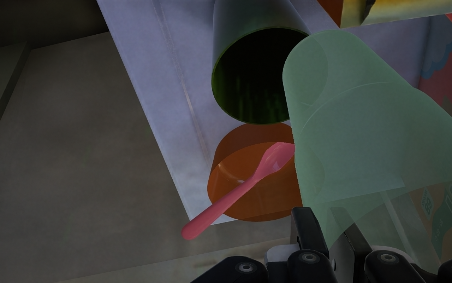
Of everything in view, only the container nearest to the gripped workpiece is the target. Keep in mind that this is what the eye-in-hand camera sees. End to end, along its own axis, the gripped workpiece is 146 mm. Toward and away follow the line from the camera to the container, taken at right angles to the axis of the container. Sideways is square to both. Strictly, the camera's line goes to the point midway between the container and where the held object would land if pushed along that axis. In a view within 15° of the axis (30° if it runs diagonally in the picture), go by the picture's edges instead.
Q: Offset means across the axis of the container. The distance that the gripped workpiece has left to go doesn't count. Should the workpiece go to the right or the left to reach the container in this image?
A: The left

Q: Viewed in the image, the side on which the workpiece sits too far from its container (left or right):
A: Right

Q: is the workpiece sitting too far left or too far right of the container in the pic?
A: too far right

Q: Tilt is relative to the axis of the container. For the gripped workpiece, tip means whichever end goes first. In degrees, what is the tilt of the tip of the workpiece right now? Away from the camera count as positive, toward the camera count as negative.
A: +6.9°

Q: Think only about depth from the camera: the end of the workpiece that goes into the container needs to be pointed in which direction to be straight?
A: Toward the camera

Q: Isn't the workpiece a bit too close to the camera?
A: Yes

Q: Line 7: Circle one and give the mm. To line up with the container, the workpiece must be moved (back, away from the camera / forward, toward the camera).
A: Back, away from the camera, 4.4 mm

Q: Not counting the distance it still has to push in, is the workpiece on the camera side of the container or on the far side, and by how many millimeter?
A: On the camera side, 4.4 mm.
